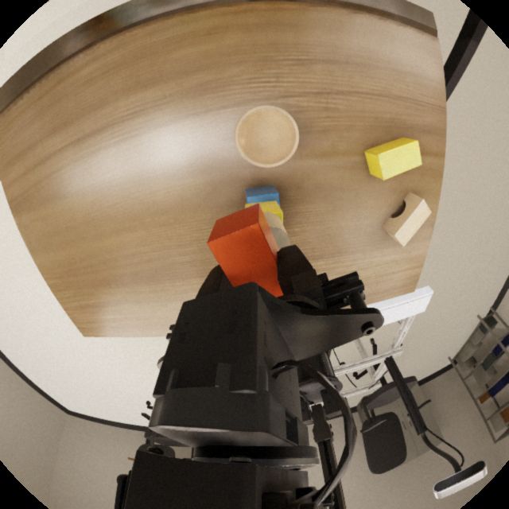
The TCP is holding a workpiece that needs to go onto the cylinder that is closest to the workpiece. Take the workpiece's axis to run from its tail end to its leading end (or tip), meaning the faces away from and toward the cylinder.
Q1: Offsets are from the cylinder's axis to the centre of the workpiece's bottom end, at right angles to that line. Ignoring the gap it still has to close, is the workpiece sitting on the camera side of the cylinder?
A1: Yes
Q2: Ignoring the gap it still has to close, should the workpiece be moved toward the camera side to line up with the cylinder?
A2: No
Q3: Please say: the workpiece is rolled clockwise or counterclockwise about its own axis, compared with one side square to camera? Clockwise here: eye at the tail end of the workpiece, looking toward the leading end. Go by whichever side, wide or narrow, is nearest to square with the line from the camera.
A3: counterclockwise
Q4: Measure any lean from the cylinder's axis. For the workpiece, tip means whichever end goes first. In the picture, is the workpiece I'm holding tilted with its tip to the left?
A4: No
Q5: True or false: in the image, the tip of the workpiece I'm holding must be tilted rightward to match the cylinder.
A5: False
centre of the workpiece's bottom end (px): [256, 251]
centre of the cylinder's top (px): [269, 246]
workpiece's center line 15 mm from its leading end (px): [255, 263]
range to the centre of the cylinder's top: 15.9 cm
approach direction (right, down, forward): [-0.08, -0.52, 0.85]
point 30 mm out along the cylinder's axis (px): [277, 270]
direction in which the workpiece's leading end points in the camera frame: [0.01, -0.53, 0.85]
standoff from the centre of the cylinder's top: 9.0 mm
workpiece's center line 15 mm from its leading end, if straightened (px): [258, 263]
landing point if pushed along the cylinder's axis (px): [254, 244]
